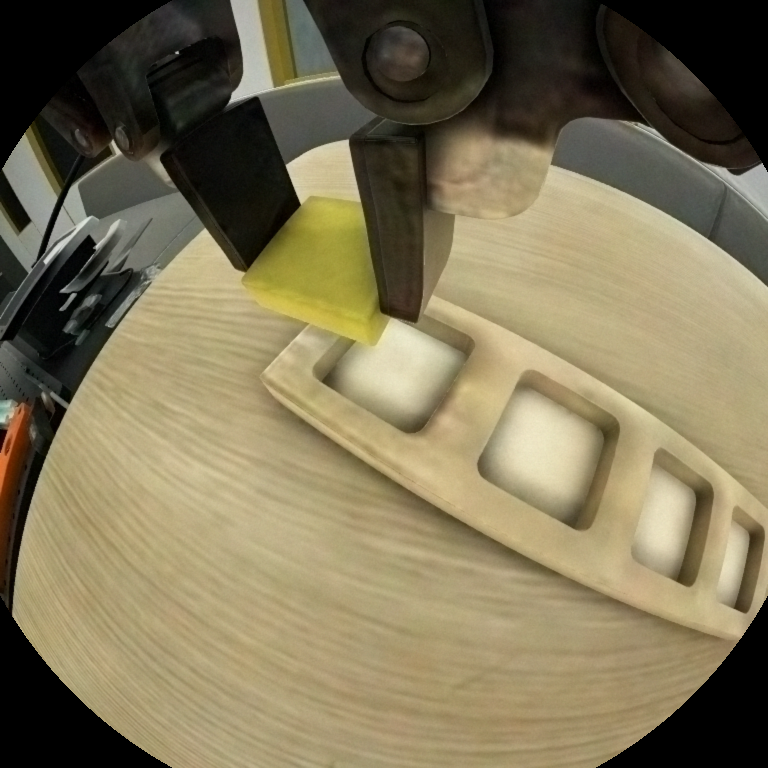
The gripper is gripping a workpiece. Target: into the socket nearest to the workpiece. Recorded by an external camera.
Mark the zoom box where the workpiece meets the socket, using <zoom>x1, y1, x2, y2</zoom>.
<zoom>130, 180, 500, 550</zoom>
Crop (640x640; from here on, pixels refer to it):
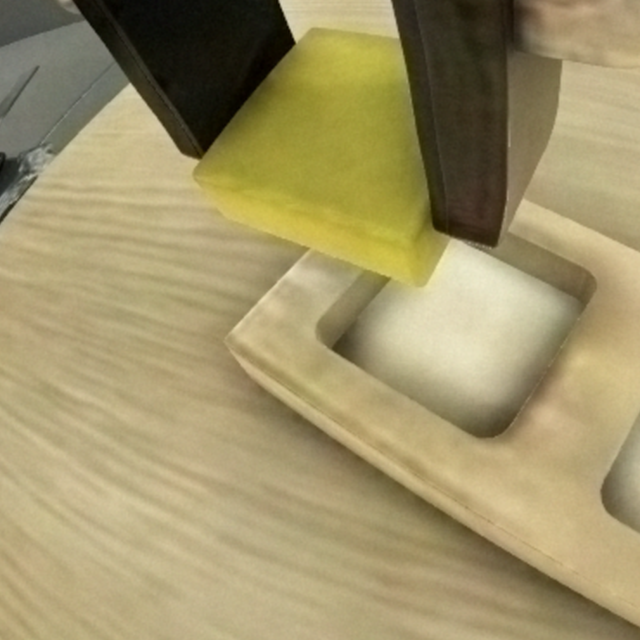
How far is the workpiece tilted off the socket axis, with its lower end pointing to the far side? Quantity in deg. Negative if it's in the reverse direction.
11
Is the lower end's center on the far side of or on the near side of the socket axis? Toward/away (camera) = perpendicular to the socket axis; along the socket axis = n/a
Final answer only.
Far side
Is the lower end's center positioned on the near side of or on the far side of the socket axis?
Far side
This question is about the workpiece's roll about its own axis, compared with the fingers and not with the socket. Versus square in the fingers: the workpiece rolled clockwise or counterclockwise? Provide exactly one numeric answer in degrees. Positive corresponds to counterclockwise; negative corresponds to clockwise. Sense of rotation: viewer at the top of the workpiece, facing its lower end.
-1
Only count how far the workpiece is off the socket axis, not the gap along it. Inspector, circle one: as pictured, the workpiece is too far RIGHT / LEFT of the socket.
Left
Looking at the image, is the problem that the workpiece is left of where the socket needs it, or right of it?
It's left of it.
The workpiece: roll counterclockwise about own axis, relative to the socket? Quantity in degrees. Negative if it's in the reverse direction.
8
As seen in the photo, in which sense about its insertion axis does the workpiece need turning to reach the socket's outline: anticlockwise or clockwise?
clockwise
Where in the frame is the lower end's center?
(368,163)
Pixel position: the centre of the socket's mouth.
(459,302)
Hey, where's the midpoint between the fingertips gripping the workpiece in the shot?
(361,143)
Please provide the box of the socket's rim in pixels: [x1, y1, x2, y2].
[304, 196, 604, 450]
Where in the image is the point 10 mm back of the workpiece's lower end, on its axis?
(350,113)
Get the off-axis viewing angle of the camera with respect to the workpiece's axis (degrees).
42 deg
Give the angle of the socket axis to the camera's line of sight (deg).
35 deg
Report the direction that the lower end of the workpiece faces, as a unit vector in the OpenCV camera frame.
[0.11, 0.32, 0.94]
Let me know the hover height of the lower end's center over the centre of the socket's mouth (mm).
23.7 mm
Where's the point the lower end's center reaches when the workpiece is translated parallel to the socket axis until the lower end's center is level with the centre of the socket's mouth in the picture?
(390,271)
